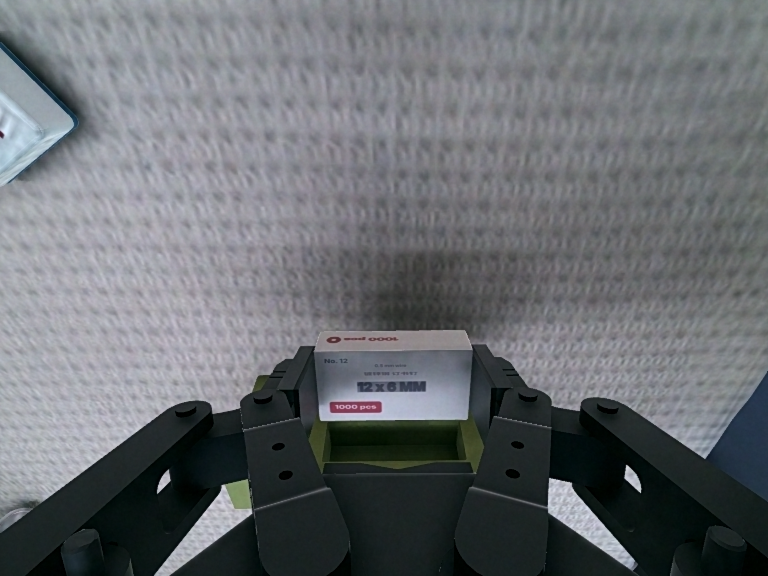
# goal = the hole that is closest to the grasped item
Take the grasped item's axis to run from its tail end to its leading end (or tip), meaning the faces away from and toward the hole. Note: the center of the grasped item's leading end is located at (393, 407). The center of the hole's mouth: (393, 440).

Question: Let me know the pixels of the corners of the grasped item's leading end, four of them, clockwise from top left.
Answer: (325, 396), (461, 395), (468, 420), (319, 421)
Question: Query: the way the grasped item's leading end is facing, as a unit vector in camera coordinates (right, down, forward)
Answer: [0.01, 0.93, 0.37]
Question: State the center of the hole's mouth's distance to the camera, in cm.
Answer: 18.9 cm
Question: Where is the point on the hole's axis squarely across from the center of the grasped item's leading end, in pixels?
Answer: (393, 397)
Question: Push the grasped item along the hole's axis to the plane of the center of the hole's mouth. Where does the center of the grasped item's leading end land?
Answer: (394, 450)
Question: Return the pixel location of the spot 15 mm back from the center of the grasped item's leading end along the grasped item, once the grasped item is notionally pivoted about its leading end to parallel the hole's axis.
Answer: (393, 380)
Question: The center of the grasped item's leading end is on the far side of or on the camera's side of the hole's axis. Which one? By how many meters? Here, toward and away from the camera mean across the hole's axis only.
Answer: 0.005 m to the camera's side
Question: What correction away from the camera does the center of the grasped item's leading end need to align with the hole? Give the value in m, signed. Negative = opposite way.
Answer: 0.005
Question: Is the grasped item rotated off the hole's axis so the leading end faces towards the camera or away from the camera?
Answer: towards
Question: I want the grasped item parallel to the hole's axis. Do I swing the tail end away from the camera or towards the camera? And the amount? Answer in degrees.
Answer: 12° towards
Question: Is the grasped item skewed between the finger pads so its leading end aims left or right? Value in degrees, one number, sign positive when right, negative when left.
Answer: 0
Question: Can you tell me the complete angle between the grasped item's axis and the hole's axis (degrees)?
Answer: 12
